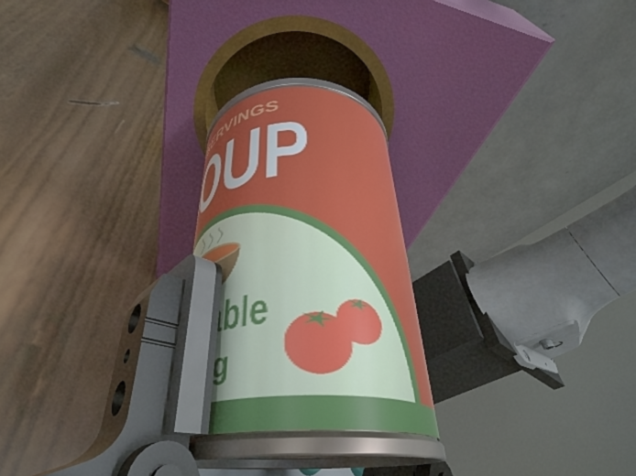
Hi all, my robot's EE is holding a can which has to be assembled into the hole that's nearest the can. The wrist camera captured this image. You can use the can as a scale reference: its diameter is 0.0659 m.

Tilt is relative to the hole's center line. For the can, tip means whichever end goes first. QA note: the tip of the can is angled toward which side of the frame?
Right

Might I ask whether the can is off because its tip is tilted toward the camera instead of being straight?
Yes

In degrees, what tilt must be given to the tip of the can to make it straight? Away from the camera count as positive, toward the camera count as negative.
+13.1°

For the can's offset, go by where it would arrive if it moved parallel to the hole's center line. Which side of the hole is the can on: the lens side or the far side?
the far side

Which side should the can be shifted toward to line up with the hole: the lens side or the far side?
the lens side
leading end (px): (296, 157)
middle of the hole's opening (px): (294, 128)
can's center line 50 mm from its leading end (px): (299, 277)
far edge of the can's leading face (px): (300, 211)
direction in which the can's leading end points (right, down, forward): [-0.01, -0.87, 0.49]
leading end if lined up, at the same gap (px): (295, 145)
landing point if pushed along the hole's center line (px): (295, 139)
